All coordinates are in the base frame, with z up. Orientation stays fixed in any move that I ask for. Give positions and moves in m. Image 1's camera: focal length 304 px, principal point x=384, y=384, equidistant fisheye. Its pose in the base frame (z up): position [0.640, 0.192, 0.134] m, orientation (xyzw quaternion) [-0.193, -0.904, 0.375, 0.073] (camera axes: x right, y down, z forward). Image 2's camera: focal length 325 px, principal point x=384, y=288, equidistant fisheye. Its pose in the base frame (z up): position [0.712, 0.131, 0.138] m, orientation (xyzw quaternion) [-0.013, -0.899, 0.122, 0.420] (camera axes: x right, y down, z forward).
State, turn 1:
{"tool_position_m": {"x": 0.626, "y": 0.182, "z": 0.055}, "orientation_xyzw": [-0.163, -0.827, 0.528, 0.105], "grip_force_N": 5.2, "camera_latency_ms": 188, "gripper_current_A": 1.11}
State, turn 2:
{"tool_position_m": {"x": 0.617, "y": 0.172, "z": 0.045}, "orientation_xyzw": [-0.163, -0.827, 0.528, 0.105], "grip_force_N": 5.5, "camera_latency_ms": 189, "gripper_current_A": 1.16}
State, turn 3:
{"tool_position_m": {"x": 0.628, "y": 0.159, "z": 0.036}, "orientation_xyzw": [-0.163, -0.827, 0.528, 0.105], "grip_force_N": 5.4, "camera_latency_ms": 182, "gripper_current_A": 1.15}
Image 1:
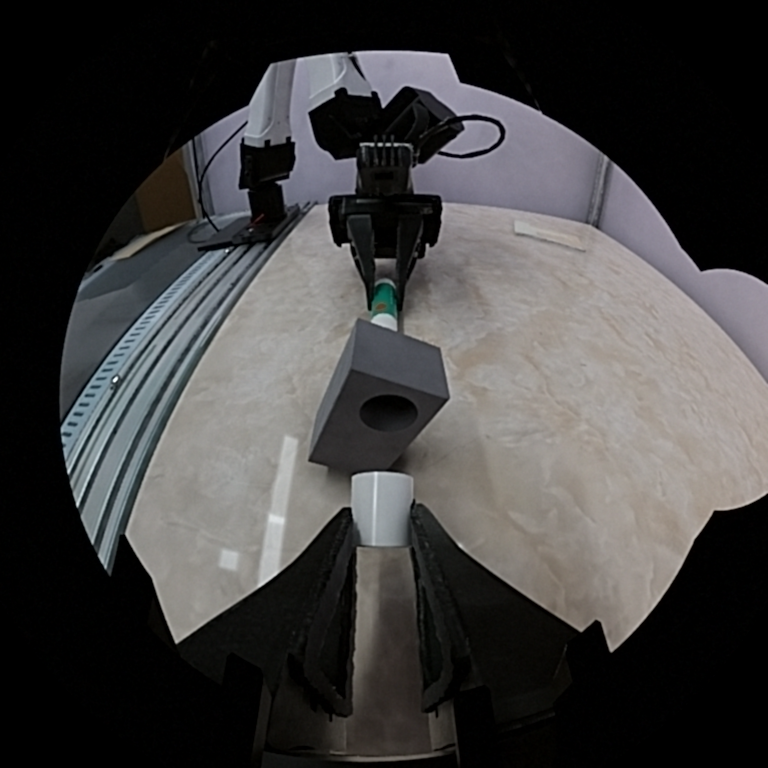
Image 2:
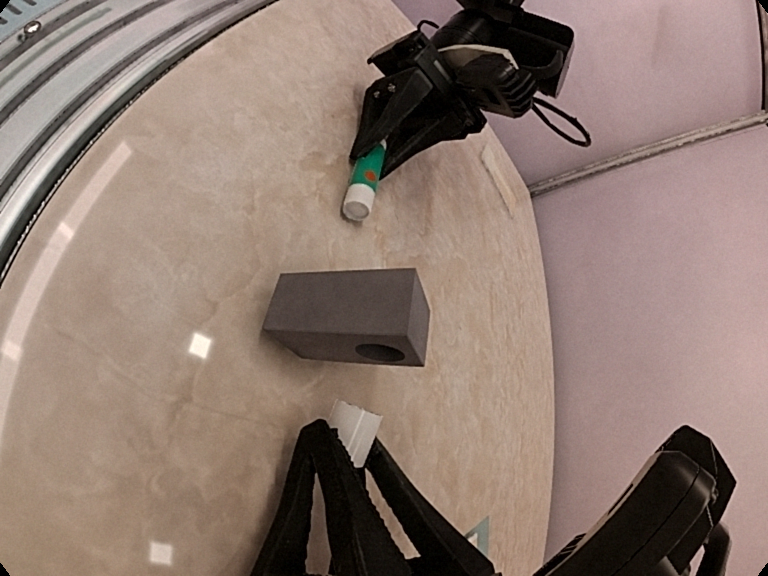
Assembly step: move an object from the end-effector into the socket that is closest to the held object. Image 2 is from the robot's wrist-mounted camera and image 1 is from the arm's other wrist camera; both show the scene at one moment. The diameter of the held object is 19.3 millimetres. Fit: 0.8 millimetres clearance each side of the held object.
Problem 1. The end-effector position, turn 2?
{"x": 0.617, "y": 0.172, "z": 0.045}
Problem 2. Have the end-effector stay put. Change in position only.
{"x": 0.000, "y": 0.000, "z": 0.000}
